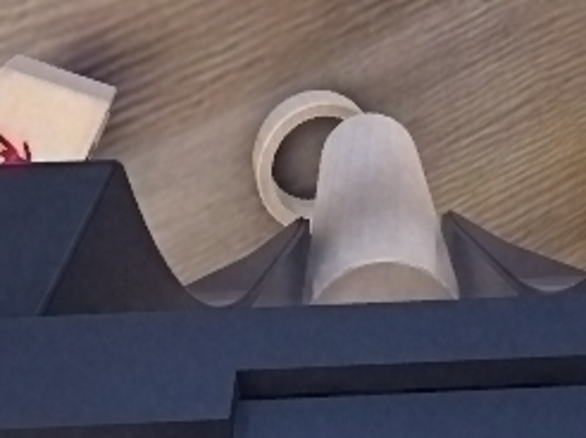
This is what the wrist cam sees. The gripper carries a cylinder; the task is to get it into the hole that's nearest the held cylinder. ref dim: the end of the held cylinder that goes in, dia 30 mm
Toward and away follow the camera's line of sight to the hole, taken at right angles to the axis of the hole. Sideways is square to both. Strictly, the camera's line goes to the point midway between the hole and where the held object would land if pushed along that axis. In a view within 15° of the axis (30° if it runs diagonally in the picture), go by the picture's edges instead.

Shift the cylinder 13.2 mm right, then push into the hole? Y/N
No. That move goes the wrong way. Tilt the cylinder's back end 10.7° right and 8.6° away from the camera, pivoting on its leading end. Shift the cylinder 13.2 mm left. Then slide it straight in.

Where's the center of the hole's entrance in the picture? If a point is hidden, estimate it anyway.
(322, 167)

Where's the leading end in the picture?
(369, 163)

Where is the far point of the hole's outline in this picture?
(347, 209)

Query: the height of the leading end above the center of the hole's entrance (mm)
16.5 mm

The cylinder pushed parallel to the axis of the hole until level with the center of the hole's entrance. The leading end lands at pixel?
(356, 144)
